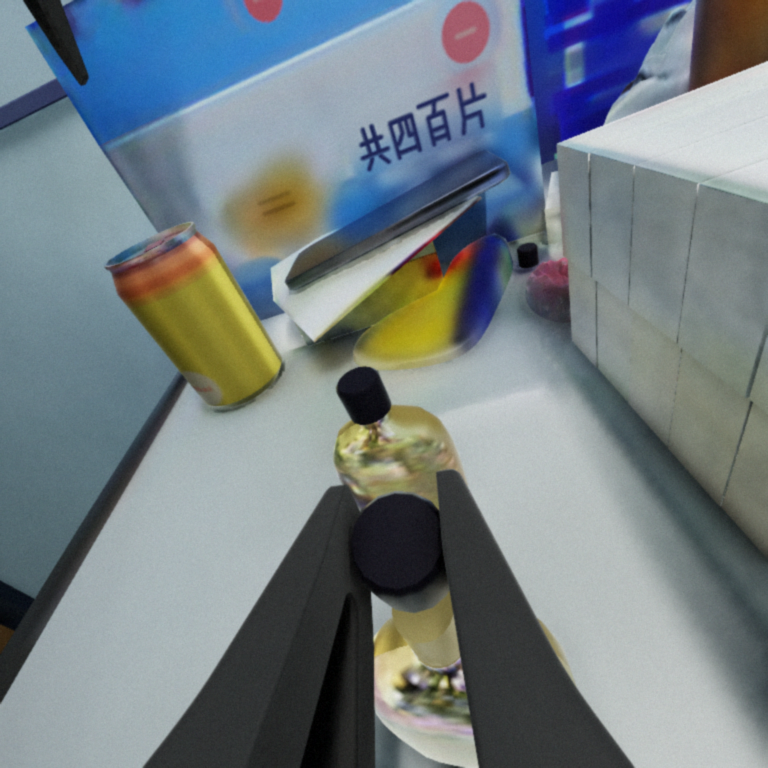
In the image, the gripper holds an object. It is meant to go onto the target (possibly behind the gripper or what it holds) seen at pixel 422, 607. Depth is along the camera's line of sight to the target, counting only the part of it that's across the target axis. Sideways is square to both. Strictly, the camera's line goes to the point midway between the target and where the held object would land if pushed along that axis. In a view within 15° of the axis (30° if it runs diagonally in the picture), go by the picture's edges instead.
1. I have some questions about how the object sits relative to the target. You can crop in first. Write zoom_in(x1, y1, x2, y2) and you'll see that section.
zoom_in(310, 470, 570, 730)
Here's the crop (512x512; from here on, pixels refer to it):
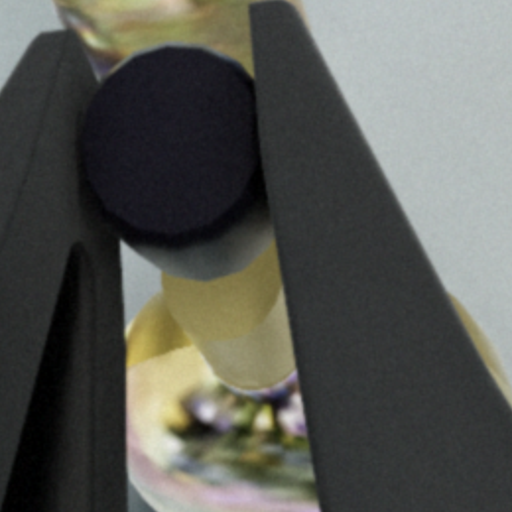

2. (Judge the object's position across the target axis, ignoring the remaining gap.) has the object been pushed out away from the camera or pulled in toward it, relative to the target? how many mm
pushed out away from the camera, 2 mm

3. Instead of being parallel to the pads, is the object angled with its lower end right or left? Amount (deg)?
0°

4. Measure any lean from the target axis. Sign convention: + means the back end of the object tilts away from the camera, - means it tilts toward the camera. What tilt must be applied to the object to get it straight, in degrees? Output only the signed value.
+16

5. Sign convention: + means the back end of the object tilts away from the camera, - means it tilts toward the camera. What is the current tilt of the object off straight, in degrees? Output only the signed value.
-16
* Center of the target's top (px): (221, 269)
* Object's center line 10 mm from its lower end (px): (179, 149)
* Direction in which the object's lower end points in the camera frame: [0.21, 0.59, 0.78]
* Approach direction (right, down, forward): [0.33, 0.75, 0.58]
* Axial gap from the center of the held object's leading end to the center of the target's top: 10 mm
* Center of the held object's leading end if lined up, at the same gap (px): (187, 218)
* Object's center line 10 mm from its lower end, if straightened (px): (163, 120)
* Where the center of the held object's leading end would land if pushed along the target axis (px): (231, 236)
